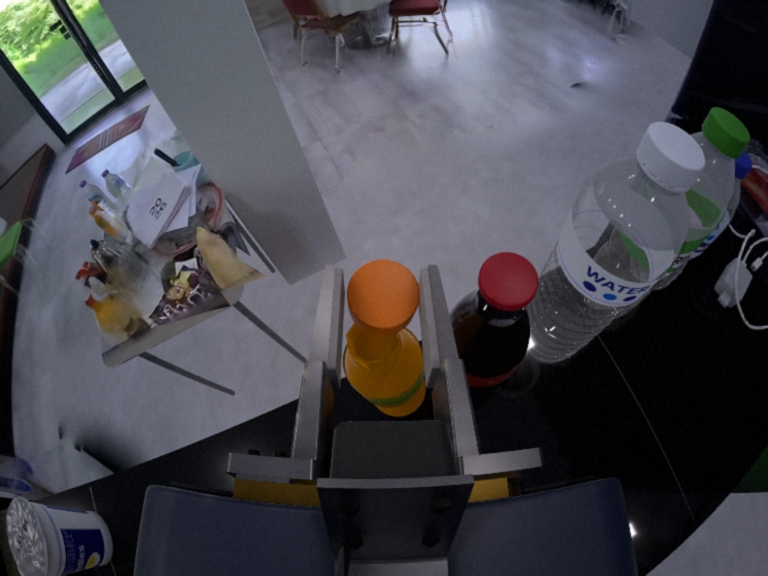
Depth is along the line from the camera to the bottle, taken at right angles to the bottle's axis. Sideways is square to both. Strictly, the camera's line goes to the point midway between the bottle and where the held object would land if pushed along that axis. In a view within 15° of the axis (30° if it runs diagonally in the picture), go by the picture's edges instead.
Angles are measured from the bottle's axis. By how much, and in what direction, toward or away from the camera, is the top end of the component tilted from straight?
12° toward the camera

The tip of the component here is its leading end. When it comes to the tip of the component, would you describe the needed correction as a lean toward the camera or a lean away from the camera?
Toward

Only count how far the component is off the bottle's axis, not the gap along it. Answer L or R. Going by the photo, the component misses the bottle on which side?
R

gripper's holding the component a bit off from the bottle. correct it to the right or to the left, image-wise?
to the left

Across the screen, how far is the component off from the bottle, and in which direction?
11.1 mm to the right

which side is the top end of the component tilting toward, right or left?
right

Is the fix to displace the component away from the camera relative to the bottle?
No
